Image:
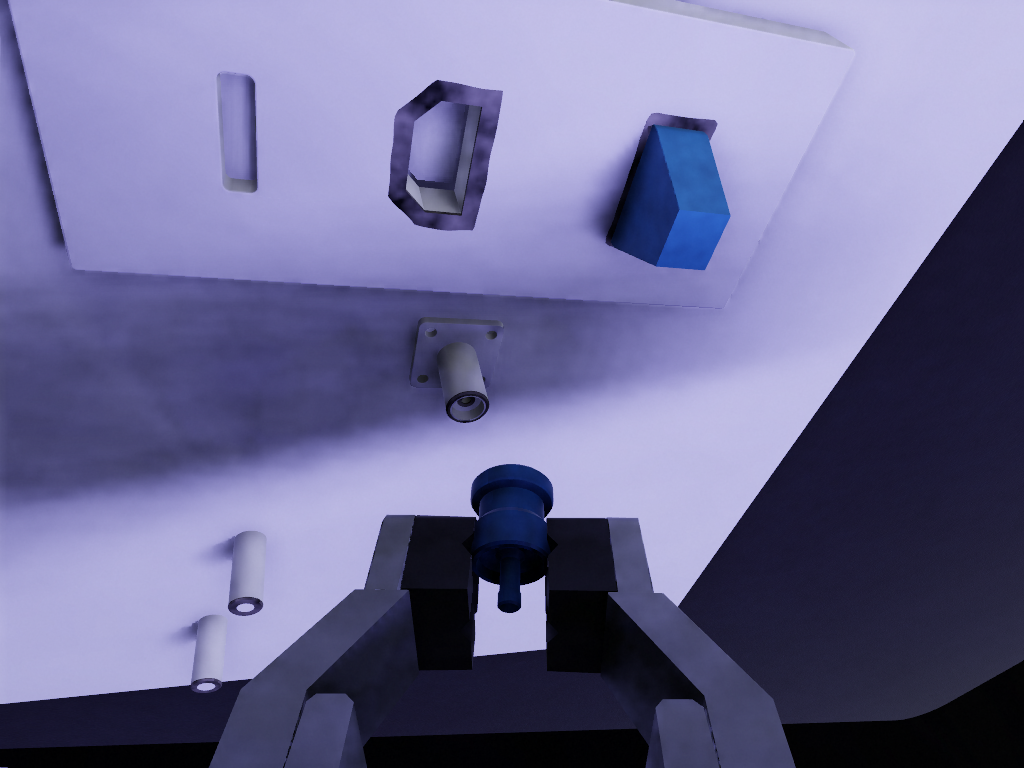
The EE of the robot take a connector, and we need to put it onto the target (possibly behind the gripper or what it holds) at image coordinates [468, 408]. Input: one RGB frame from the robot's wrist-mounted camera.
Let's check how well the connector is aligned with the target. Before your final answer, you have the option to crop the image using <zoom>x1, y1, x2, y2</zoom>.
<zoom>270, 250, 670, 650</zoom>
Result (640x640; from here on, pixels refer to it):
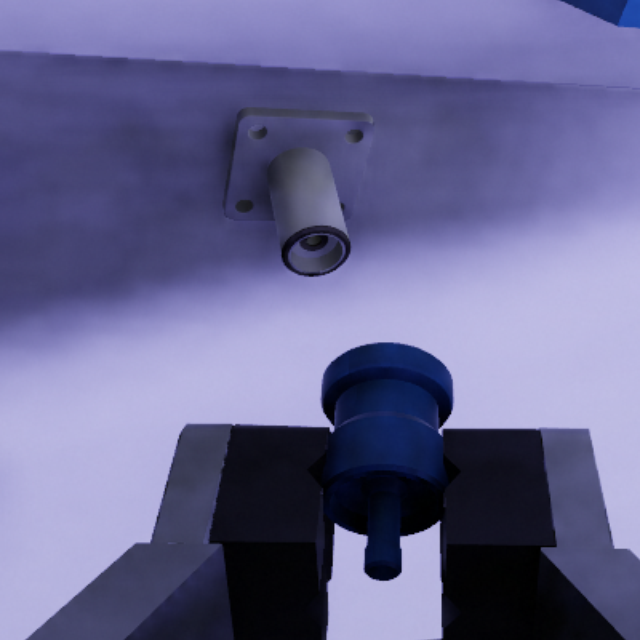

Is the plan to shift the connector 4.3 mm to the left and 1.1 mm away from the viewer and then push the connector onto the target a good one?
No. Swing the connector's rear end 13° to the right and 2° away from the viewer, pivoting on its leading end. Then make that move, and slide it straight on.
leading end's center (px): [387, 381]
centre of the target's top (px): [316, 254]
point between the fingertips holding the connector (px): [387, 464]
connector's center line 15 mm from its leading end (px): [384, 507]
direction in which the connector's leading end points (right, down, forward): [0.02, -0.69, 0.72]
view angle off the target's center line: 46°
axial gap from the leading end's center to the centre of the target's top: 21.5 mm
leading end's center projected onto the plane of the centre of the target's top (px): [350, 239]
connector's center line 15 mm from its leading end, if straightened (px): [419, 505]
